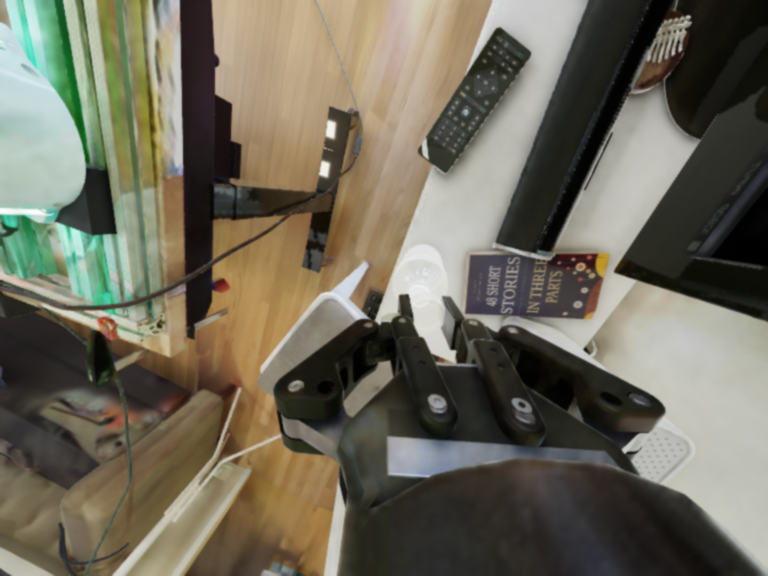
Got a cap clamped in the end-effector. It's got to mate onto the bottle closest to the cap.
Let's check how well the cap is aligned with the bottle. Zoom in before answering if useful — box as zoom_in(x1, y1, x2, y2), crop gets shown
zoom_in(380, 240, 480, 340)
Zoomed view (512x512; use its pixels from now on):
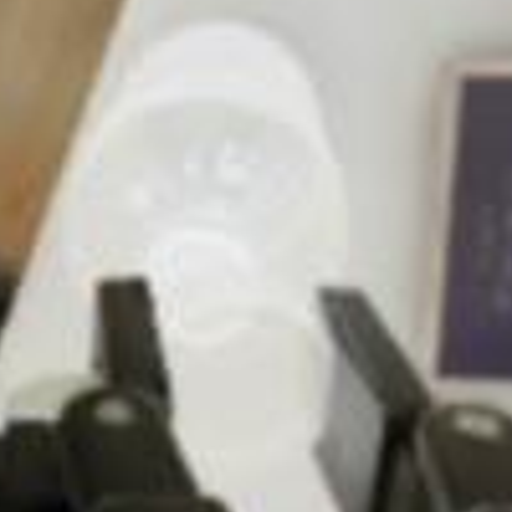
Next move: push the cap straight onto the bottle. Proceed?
Not yet. Swing the cap's back end 10 degrees left, pivoting on its leading end. Move the cap 5 mm left and 9 mm to the far side. Then push it straight on.
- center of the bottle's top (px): (199, 293)
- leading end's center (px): (225, 360)
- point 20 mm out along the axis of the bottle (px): (195, 332)
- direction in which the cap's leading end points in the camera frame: [0.01, -0.29, 0.96]
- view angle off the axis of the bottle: 20 degrees
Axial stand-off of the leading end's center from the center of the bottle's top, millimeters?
Hard to tell from this far: about 48 to 71 mm. A closer look would settle it.
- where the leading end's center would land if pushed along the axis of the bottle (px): (227, 248)
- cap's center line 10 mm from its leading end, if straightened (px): (224, 389)
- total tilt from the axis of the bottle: 10 degrees
